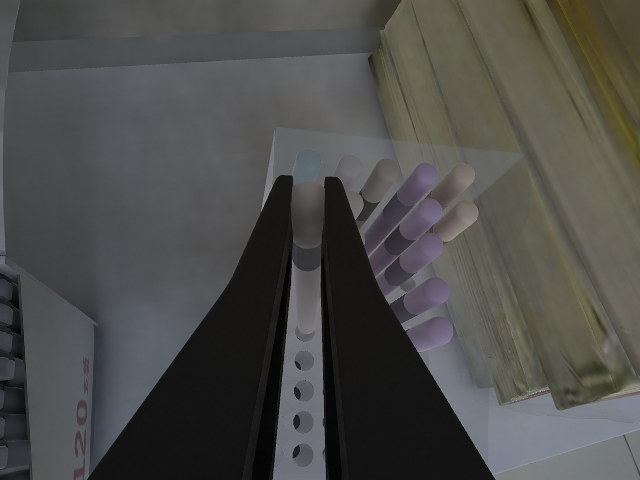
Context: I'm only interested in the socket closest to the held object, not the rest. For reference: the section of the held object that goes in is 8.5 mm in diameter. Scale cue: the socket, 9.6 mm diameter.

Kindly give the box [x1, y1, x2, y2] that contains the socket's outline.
[295, 322, 314, 341]

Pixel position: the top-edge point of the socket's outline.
(305, 321)

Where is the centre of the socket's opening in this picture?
(304, 331)

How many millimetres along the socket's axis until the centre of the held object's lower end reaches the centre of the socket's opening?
Can't tell exactly from nearly end-on: roughly 1 to 25 mm. A look from the side would help.

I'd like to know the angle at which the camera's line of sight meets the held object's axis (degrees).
11 deg

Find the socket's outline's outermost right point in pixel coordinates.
(314, 332)

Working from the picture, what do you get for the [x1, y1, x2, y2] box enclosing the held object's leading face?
[297, 317, 315, 334]

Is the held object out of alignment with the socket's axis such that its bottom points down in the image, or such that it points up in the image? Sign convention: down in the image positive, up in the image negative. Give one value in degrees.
1

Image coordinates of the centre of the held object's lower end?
(306, 325)

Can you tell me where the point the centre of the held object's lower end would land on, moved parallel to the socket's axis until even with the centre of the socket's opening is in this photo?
(304, 328)

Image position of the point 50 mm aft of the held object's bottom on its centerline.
(307, 299)

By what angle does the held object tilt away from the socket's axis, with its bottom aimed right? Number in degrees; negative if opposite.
9

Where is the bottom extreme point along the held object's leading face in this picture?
(306, 334)

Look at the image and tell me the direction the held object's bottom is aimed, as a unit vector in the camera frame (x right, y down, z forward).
[-0.03, 0.37, 0.93]
